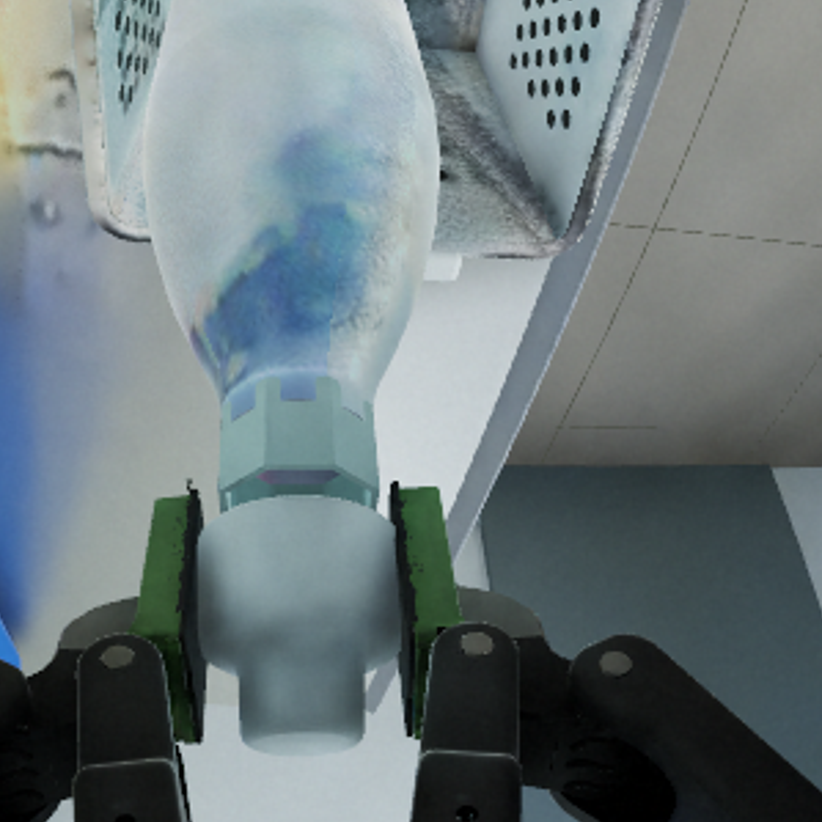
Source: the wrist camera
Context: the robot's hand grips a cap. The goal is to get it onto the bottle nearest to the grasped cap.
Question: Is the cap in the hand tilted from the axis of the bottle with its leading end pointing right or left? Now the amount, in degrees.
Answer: 0°
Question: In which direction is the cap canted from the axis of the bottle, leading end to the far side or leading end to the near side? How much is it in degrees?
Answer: near side, 3°
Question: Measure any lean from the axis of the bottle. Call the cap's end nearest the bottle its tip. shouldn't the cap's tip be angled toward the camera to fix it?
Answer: no
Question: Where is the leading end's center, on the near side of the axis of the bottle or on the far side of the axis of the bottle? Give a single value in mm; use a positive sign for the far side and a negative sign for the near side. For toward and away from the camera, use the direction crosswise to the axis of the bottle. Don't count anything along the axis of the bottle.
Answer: 2.0
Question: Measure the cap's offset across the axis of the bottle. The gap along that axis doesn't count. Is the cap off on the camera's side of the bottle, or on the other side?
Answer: the other side
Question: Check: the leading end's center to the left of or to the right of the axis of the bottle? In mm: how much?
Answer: left, 0.1 mm
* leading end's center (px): [298, 541]
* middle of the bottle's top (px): [298, 509]
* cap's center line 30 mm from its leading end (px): [301, 709]
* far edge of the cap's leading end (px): [299, 582]
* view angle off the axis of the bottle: 58°
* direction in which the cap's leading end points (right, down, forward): [-0.01, -0.74, 0.67]
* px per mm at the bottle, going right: 5.8
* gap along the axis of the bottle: 5.4 mm
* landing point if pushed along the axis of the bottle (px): [298, 515]
